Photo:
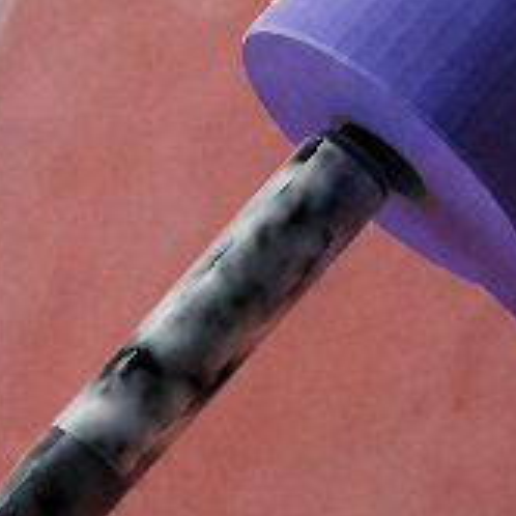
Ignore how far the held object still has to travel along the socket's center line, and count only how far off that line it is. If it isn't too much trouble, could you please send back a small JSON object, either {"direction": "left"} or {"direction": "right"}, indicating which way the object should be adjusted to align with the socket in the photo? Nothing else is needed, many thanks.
{"direction": "right"}
